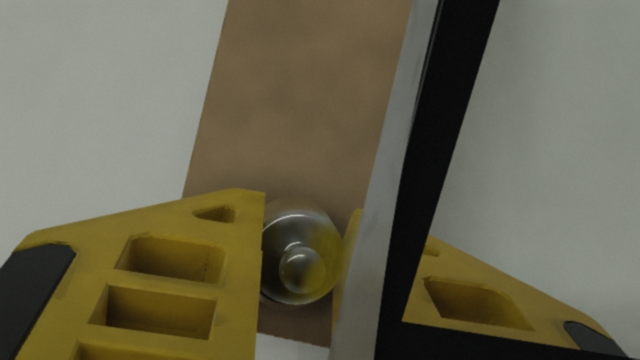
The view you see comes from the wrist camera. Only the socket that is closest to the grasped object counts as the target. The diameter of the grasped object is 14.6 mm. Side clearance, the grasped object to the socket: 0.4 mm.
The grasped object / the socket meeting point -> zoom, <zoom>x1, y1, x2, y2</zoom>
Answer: <zoom>160, 80, 440, 360</zoom>
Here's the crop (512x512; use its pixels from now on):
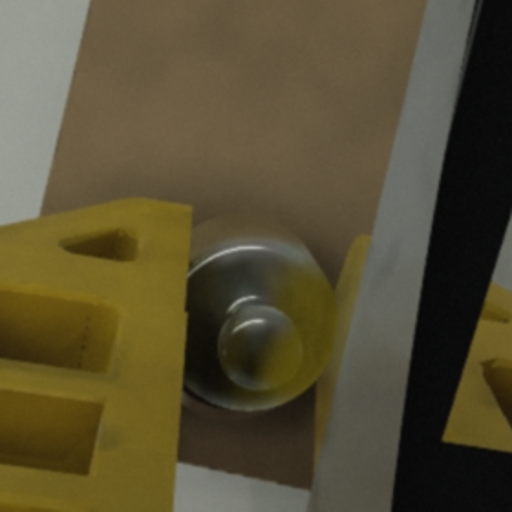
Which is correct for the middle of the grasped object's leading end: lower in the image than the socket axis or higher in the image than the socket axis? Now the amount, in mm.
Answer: 4 mm higher
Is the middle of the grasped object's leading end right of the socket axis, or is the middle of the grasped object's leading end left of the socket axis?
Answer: Right
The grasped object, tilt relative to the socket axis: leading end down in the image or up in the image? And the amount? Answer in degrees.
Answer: 13 deg up
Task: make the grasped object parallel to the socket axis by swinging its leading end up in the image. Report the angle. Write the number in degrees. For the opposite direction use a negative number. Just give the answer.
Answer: -13
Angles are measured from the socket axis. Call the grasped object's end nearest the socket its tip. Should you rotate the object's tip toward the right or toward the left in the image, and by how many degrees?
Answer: Toward the right, 5°
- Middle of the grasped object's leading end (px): (238, 290)
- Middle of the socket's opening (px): (231, 338)
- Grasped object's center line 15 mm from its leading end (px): (253, 333)
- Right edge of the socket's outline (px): (312, 338)
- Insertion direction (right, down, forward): [-0.04, 0.08, 1.00]
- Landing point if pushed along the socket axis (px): (238, 291)
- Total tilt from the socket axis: 14 deg
